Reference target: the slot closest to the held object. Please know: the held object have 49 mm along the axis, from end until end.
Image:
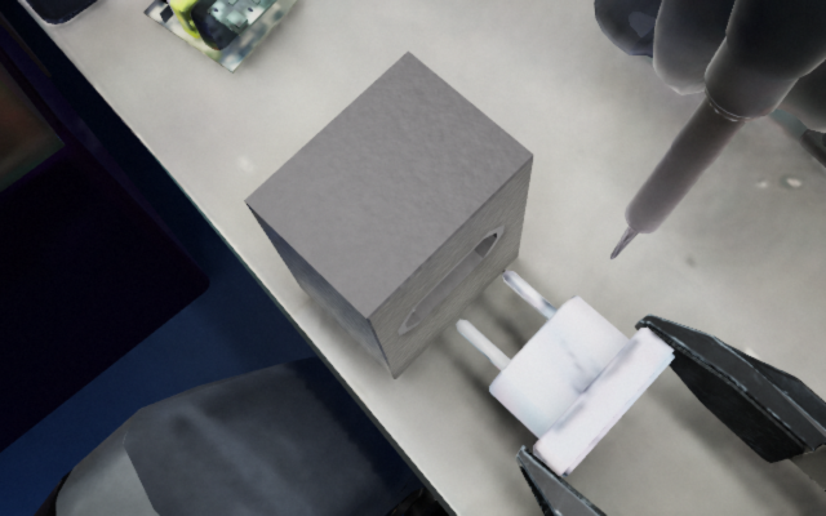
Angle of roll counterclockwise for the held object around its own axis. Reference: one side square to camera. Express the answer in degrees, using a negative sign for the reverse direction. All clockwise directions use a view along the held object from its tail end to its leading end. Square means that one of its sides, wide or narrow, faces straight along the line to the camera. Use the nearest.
-6

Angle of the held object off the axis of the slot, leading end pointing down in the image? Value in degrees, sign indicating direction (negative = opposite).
0

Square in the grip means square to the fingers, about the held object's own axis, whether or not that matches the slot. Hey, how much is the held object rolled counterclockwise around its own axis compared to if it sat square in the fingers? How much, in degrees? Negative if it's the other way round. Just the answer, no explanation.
8

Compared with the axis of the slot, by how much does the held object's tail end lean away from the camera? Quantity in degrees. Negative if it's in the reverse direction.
0
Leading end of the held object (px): [481, 297]
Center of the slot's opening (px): [452, 280]
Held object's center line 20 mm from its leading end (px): [535, 345]
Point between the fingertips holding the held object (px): [576, 381]
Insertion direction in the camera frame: [-0.71, -0.65, 0.27]
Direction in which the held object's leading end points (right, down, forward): [-0.71, -0.65, 0.27]
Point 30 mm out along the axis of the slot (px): [531, 352]
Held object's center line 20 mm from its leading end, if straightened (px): [535, 346]
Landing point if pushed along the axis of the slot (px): [457, 275]
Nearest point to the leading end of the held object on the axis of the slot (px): [476, 302]
